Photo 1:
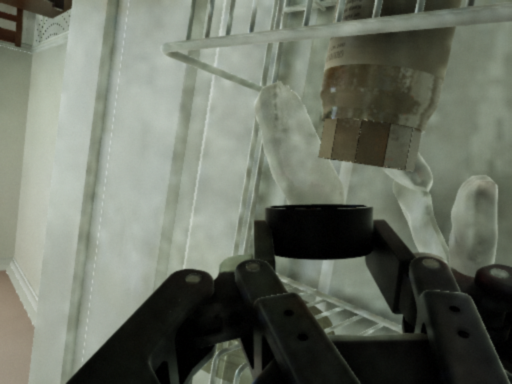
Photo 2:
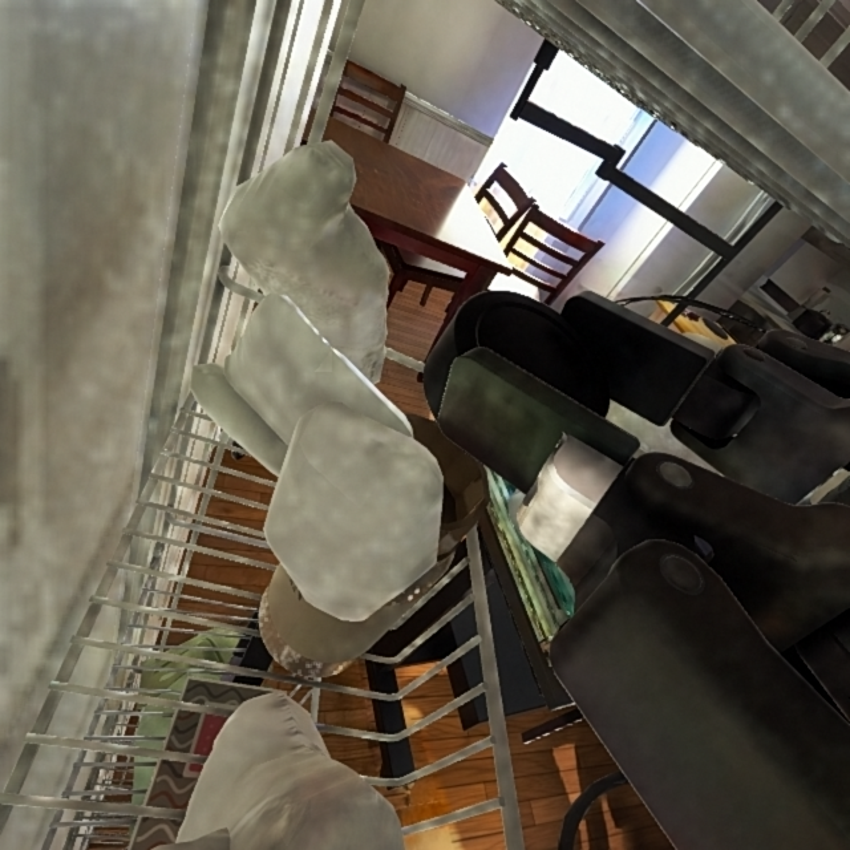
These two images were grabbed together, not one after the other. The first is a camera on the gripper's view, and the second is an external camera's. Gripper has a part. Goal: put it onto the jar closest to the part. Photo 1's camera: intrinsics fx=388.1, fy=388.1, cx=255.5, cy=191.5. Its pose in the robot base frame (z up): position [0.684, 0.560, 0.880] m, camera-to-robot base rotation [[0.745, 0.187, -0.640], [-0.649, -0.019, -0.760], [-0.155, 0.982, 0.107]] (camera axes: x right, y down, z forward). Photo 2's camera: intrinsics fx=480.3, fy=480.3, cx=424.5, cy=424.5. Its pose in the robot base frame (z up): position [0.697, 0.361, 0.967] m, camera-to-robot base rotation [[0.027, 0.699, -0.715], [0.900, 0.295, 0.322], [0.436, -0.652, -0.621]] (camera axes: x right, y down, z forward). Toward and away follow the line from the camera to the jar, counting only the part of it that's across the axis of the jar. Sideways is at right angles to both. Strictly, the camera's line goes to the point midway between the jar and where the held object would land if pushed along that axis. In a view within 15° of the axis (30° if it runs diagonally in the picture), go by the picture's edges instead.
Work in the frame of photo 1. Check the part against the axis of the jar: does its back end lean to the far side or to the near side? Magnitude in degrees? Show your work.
If it were straight, the part would be seen about 97° from end-on
It's seen about 93° from end-on
Its back end leans 97 - 93 = 4° to the near side, so its leading end points to the far side
Answer: 4 degrees to the near side

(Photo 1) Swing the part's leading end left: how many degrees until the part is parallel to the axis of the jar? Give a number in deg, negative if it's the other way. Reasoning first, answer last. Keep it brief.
Leading end at [317, 206]
10 mm back along its center line: [318, 230]
If it were straight, that would be at [313, 229]
The difference has a component of 4.5 px right
At about 2.4 px/mm, that's 4.5 / 2.4 = 1.9 mm
Its back end leans asin(1.9 / 10) = 11° that way, so its leading end points left
Answer: -11

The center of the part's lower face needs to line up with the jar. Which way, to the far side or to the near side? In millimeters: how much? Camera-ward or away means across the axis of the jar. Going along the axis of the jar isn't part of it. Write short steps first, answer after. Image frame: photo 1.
Photo 1: leading end at [317, 206], jar at [364, 164]
Photo 2: leading end at [497, 399], jar at [428, 466]
Let g be the gap along the axis, d the offset away from photo 1's camera, and s the offset to the right in photo 1
s ≈ -15.6 mm
In photo 1 it looks 20.3 mm out along the axis: 1.0 g + 0.01 d = 20.3
In photo 2 it looks 4.2 mm across the axis (right is positive): -1.0 d + 0.01 s = 4.2
Solving: g = 20.3 mm, d = -4.4 mm
Answer: 4.4 mm to the far side
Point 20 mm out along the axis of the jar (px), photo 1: [355, 211]
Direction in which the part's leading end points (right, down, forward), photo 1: [-0.02, -1.00, -0.01]
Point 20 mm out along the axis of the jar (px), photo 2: [464, 417]
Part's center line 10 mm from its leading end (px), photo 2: [517, 377]
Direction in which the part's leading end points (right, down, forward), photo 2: [-0.40, 0.51, 0.76]
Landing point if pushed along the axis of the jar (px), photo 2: [461, 446]
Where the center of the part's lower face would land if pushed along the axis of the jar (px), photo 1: [326, 158]

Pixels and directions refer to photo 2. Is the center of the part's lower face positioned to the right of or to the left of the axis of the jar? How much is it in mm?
3.9 mm right
